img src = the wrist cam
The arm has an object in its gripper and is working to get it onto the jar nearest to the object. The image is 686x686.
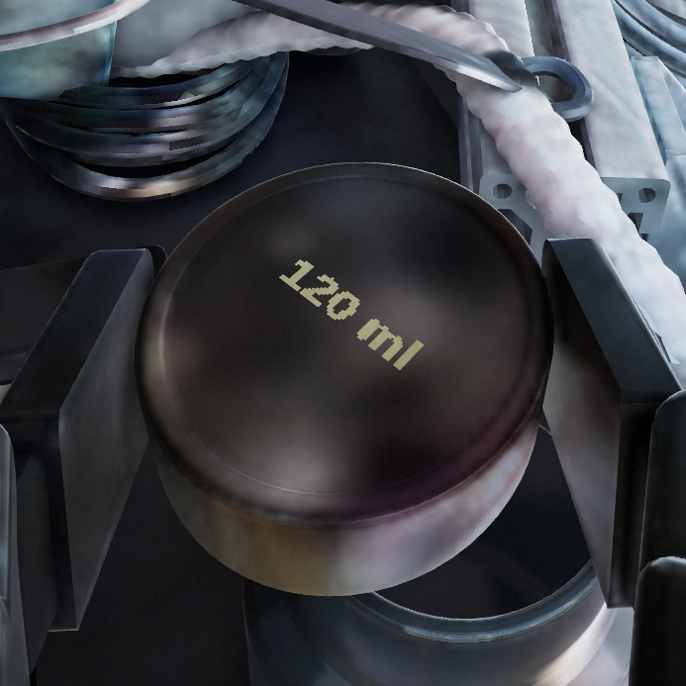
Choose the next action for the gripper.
Swing the object's rear end 5.9° away from the camera, pivoting on its leading end. Move the object 14.9 mm right and 1.0 mm toward the camera. Then push it straight on.
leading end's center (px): [350, 390]
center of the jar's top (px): [462, 449]
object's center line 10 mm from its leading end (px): [349, 343]
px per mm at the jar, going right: 7.7
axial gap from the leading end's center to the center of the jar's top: 9.1 mm
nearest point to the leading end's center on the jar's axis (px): [468, 405]
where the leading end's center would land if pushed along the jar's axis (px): [349, 435]
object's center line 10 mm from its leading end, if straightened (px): [351, 336]
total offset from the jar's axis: 14.9 mm
